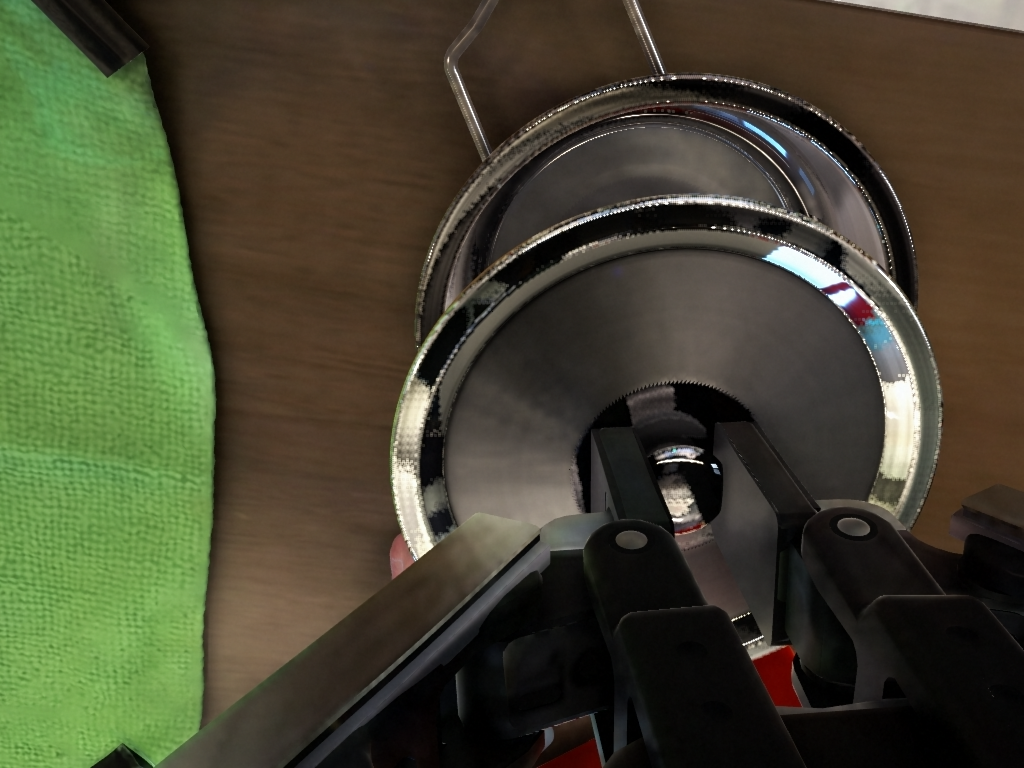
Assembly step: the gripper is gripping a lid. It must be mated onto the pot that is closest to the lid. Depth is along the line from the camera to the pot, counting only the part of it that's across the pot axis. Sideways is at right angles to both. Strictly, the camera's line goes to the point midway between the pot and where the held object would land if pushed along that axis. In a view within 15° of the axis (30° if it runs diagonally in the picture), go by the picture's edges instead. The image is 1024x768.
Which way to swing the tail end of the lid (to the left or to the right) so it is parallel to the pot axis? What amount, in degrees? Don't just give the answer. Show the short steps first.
Leading end at (665, 459)
10 mm back along its center line: (676, 488)
If it were straight, that would be at (675, 489)
The difference has a component of 1.1 px to the right
At about 5.86 px/mm, that's 1.1 / 5.86 = 0.2 mm
Its tail end leans asin(0.2 / 10) = 1° that way, so its leading end points to the left
Final answer: 1° left
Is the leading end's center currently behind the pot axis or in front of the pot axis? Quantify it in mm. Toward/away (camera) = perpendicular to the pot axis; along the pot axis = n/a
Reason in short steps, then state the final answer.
Leading end at (665, 459), pot at (668, 335)
Gap along the axis ≈ 25.0 mm
Pushed straight on, it lands at (642, 396)
Its miss has a component of 47.1 px away from the viewer
Scale that way ≈ 4.42 px/mm
Offset = 47.1 / 4.42 = 10.7 mm
Final answer: 10.7 mm behind
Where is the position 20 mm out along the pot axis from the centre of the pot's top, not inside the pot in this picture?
(689, 379)
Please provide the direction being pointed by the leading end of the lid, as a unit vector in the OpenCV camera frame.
[-0.06, -0.43, 0.90]
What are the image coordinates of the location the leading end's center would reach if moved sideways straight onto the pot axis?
(694, 392)
